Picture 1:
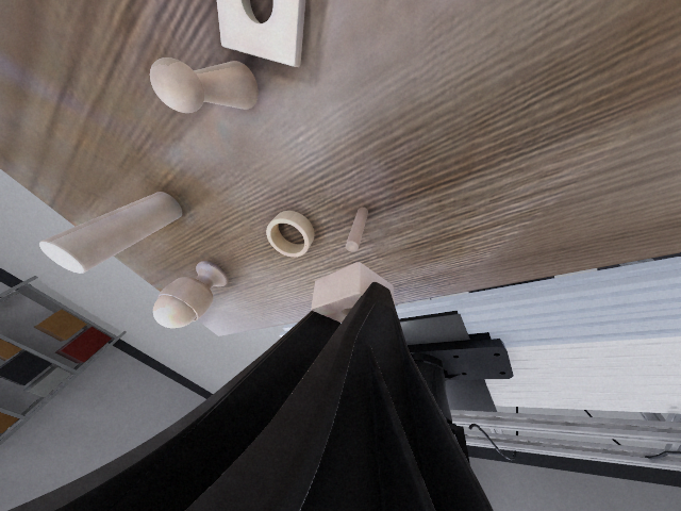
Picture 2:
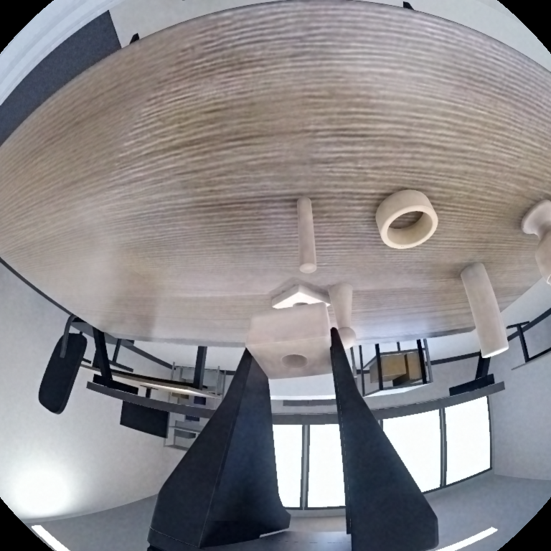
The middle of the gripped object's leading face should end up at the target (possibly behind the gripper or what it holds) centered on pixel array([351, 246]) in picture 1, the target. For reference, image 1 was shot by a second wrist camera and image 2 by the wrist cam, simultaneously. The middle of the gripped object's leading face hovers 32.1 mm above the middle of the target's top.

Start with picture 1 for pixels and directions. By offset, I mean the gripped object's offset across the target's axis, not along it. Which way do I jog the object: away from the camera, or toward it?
away
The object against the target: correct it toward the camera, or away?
away
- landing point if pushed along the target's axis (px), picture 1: (362, 247)
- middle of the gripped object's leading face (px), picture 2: (295, 329)
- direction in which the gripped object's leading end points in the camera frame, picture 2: [0.07, -0.64, 0.76]
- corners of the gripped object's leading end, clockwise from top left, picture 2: (249, 312), (325, 300), (334, 342), (271, 351)
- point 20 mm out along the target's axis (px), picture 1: (345, 267)
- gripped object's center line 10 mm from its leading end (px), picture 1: (353, 301)
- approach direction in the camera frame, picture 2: [0.03, -0.84, 0.54]
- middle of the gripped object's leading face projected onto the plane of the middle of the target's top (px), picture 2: (294, 265)
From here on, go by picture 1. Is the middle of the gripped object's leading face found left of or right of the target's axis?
right
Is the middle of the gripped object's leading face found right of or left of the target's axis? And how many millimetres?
right, 7 mm
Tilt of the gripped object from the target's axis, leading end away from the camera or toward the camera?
toward
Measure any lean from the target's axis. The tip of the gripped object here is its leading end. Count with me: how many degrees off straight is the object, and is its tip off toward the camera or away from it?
14 degrees, toward the camera.
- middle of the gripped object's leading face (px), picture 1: (353, 283)
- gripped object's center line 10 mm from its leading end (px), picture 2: (294, 349)
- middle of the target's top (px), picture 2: (307, 268)
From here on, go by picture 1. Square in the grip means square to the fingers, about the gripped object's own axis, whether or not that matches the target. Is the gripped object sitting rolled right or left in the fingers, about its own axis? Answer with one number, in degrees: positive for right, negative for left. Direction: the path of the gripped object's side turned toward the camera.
0
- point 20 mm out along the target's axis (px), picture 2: (309, 305)
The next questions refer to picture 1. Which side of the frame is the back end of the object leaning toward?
Right
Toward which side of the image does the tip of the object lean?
Left
